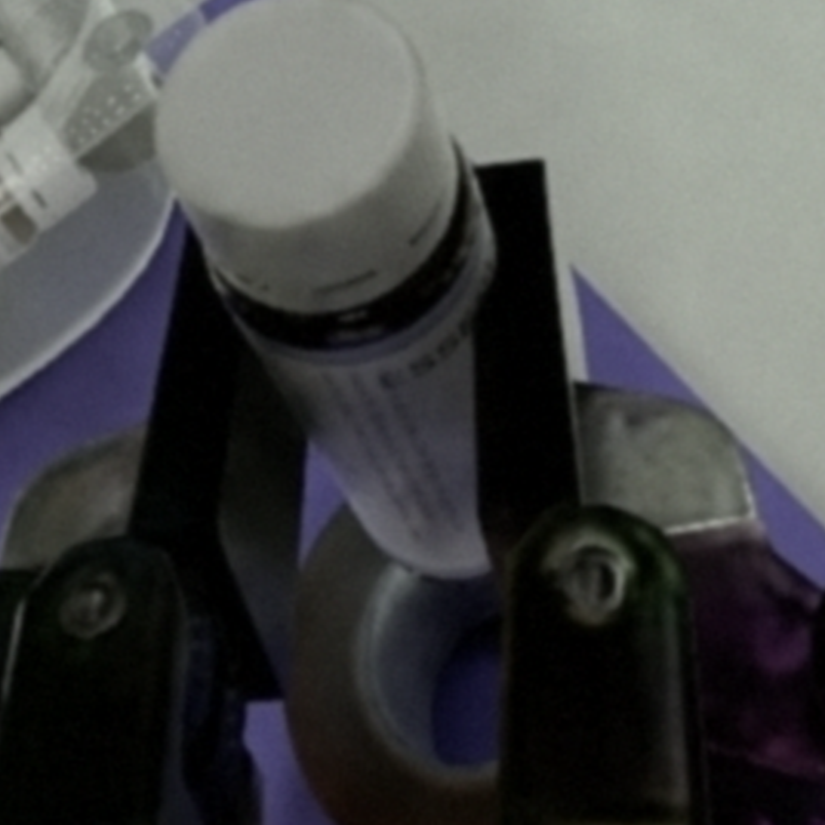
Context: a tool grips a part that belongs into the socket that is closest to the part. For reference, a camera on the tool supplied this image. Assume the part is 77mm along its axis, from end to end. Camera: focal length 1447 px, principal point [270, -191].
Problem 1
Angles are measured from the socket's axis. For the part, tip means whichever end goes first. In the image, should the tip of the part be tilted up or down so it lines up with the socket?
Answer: down
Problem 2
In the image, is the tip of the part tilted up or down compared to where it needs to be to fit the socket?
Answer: up
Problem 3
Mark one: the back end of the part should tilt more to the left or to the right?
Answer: left
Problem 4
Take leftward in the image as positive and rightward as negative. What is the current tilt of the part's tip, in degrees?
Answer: 8°
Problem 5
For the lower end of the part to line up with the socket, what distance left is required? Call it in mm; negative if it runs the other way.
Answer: 10.6
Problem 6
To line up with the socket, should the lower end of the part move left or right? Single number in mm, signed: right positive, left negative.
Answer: -10.6
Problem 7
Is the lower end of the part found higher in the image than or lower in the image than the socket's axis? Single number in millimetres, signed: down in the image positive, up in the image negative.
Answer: -2.2
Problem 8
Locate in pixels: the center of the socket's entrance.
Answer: [468, 642]
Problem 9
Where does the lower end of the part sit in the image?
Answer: [459, 475]
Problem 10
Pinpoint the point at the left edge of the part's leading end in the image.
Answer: [357, 491]
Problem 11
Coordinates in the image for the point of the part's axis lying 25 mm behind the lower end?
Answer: [416, 382]
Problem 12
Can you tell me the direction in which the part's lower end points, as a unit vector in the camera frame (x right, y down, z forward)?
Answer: [0.26, 0.68, 0.68]
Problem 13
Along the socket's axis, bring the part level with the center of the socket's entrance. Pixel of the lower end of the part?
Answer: [548, 609]
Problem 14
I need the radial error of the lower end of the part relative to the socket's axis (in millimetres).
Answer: 10.9 mm
